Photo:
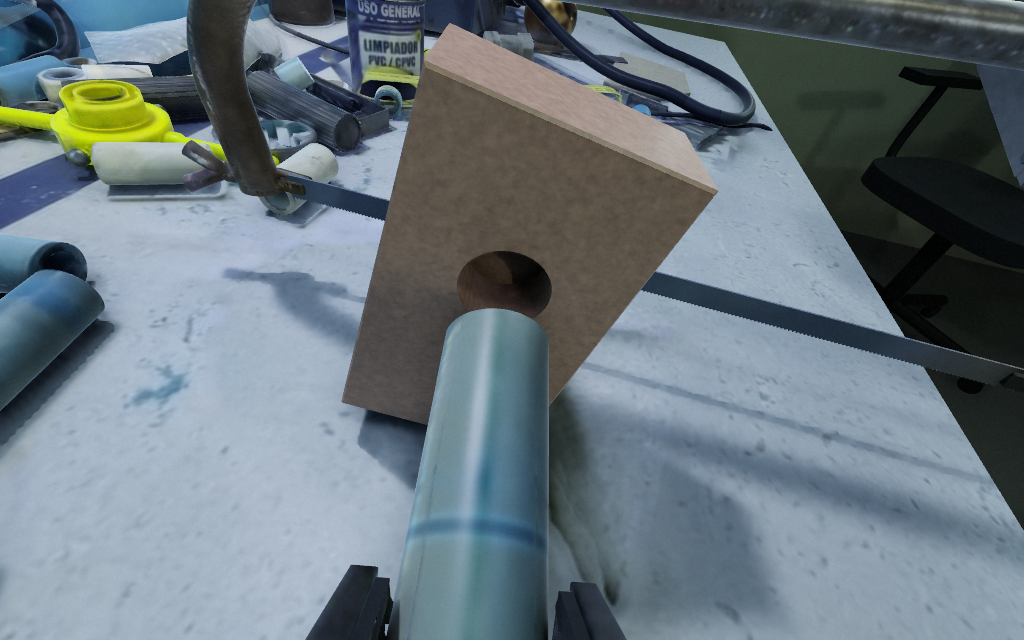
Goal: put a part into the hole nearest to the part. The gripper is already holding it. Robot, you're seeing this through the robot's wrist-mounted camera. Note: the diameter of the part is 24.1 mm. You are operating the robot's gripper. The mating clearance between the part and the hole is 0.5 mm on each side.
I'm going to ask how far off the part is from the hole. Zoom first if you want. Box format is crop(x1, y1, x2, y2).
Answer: crop(290, 70, 860, 640)
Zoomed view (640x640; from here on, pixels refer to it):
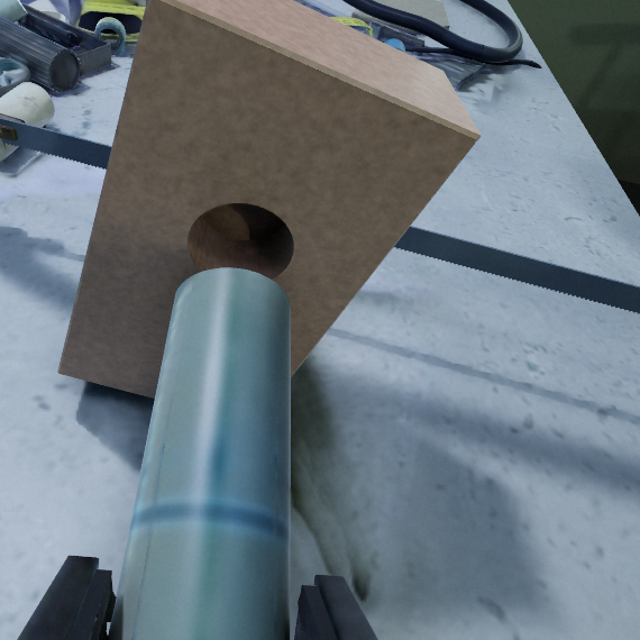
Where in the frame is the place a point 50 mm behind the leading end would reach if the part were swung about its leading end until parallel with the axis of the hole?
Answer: (206,565)
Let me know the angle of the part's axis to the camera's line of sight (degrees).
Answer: 51 deg
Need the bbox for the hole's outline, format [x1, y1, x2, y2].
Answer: [187, 203, 293, 286]
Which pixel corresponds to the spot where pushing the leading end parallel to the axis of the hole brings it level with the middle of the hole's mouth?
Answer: (238,246)
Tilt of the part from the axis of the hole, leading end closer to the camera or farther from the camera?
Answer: Closer
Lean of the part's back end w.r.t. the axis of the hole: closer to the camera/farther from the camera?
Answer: Farther
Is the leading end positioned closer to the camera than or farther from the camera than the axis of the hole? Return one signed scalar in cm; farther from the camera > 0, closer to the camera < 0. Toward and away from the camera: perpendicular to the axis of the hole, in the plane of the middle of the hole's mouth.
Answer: 0.0
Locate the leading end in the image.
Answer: (232,305)
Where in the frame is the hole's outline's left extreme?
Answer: (187,242)
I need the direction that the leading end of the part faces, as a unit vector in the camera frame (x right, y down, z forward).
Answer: [0.06, -0.75, 0.66]
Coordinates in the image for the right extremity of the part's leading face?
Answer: (290,311)
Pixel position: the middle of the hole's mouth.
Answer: (240,247)
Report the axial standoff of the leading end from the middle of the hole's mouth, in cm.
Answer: 1.9 cm
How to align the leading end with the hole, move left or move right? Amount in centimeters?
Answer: 0.0 cm
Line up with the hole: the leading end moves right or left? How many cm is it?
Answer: 0.0 cm
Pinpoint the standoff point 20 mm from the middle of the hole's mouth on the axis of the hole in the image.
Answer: (234,308)
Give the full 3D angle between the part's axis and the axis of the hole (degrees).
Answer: 5 deg
